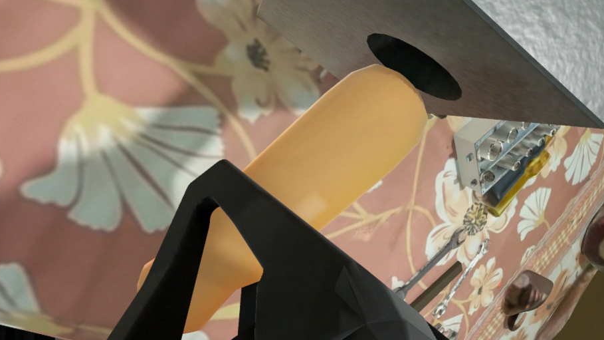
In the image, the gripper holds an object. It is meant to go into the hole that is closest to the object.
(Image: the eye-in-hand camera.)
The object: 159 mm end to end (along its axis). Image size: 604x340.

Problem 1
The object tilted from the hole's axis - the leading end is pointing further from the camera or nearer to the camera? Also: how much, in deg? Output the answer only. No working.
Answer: Nearer, 0.3°
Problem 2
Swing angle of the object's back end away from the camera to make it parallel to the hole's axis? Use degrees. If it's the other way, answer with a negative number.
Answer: -0.3
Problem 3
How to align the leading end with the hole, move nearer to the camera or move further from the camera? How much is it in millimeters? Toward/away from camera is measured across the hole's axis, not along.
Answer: Further, 8.3 mm
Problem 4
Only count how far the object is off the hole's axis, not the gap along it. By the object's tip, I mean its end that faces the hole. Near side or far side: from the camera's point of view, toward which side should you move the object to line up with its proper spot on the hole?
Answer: Far side
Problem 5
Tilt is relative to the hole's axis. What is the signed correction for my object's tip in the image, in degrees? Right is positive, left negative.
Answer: -13.2°
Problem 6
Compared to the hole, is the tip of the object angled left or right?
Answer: Right.
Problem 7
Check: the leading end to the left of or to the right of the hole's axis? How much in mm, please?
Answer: Right, 1.9 mm
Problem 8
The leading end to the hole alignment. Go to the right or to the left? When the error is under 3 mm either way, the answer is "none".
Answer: none
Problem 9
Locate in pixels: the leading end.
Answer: (407, 87)
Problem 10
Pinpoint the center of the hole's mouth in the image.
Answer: (412, 68)
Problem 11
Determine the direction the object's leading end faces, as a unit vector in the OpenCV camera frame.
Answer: [0.74, -0.67, -0.01]
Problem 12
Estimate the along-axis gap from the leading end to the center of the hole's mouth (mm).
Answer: 8.1 mm
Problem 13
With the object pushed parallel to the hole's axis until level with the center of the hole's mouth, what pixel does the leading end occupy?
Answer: (422, 64)
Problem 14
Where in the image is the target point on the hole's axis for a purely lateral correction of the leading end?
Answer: (398, 89)
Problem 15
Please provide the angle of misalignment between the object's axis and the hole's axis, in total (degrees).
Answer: 13.2°
